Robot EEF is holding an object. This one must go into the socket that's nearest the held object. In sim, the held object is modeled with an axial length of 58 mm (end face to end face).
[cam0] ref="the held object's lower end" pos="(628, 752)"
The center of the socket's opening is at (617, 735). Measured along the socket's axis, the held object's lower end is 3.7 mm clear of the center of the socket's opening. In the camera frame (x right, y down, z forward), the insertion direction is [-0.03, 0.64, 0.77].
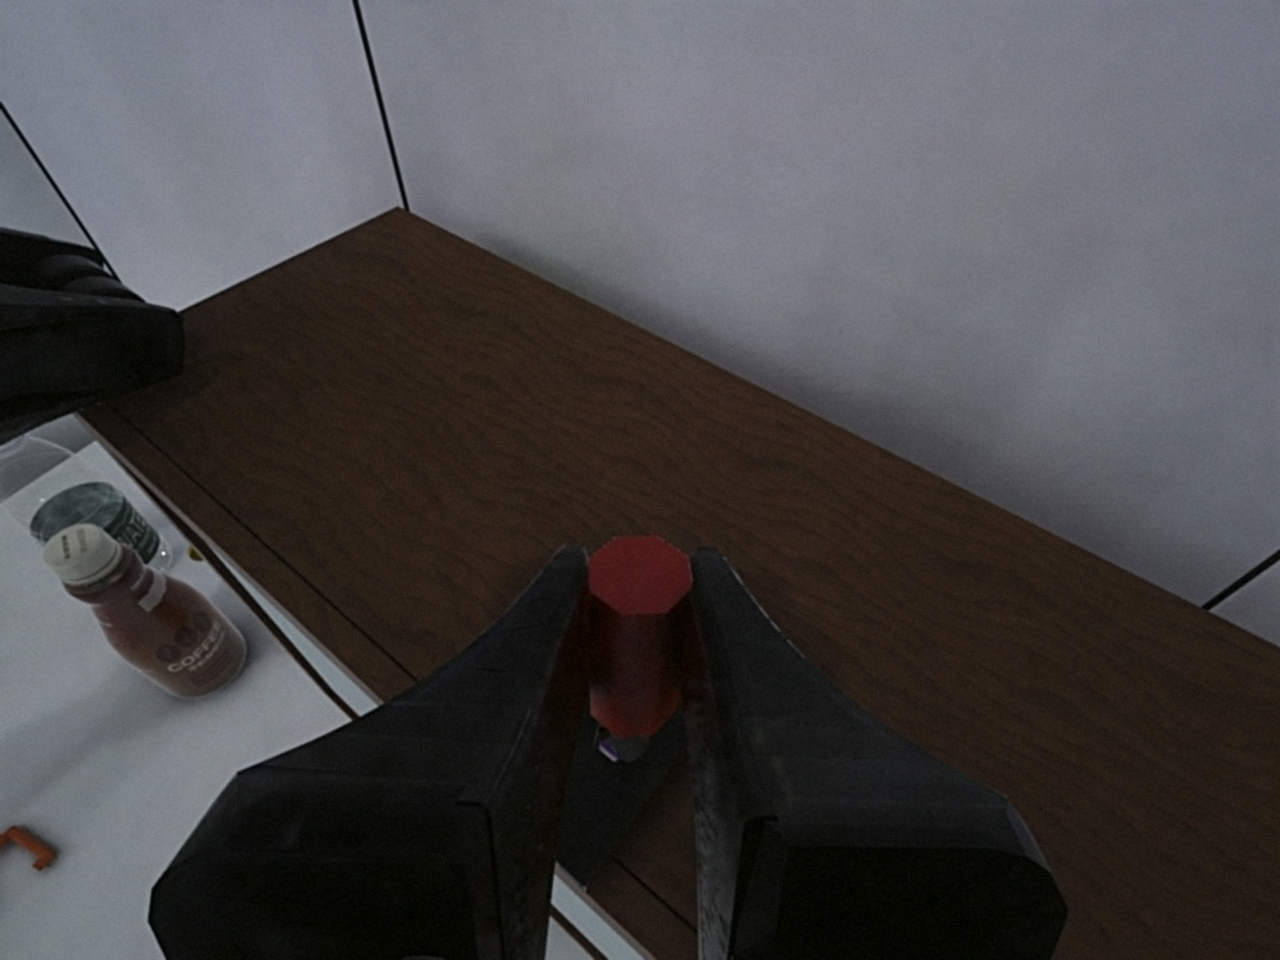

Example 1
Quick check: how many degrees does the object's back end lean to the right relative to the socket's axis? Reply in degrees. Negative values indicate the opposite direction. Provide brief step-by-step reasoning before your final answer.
Bottom at (628, 752)
50 mm back along its center line: (637, 604)
If it were straight, that would be at (632, 649)
The difference has a component of 5.2 px to the right
At about 6.31 px/mm, that's 5.2 / 6.31 = 0.8 mm
Its back end leans asin(0.8 / 50) = 1° that way, so its bottom points to the left
Answer: 1

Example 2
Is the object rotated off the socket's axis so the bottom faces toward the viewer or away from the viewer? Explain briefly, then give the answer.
If it were straight, the object would be seen about 17° from end-on
It's seen about 26° from end-on
Its back end leans 26 - 17 = 9° away from the viewer, so its bottom points toward the viewer
Answer: Toward

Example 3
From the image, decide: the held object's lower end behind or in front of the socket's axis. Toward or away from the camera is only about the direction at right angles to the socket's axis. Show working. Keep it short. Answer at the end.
Bottom at (628, 752), socket at (617, 735)
Gap along the axis ≈ 3.7 mm
Pushed straight in, it lands at (628, 758)
Its miss has a component of 22.3 px toward the viewer
Scale that way ≈ 4.69 px/mm
Offset = 22.3 / 4.69 = 4.8 mm
Answer: In front
